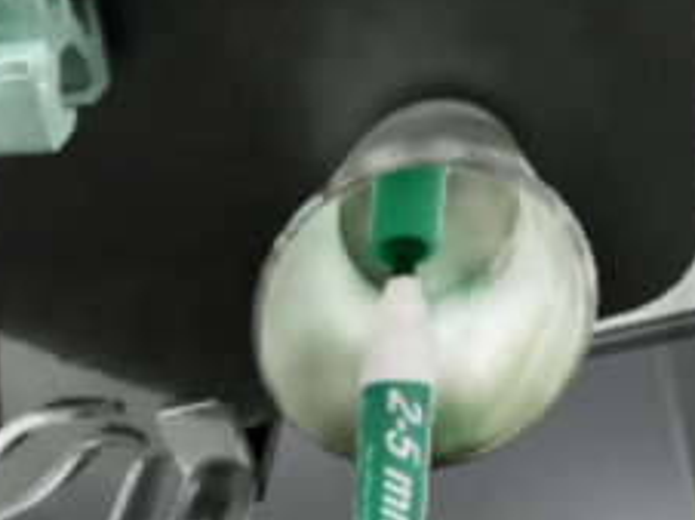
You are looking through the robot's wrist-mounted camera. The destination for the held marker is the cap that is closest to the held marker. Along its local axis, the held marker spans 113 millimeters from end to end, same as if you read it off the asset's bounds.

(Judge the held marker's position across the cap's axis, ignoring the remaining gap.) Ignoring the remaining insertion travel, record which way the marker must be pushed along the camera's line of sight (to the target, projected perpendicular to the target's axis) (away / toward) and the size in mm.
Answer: Away, 4.0 mm
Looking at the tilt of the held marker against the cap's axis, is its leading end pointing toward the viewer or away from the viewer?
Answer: Toward
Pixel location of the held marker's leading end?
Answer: (402, 252)
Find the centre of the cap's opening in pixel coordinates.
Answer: (403, 250)
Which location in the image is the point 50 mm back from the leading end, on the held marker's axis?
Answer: (388, 472)
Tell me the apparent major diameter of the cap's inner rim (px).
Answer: 53 px
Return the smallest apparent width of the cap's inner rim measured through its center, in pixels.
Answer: 30 px
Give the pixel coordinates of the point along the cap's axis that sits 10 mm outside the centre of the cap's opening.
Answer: (400, 293)
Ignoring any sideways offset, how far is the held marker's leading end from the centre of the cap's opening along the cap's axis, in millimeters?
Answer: 2.7 mm
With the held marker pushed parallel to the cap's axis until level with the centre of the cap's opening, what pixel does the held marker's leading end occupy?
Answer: (402, 241)
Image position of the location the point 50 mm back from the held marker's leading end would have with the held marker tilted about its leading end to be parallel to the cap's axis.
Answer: (388, 467)
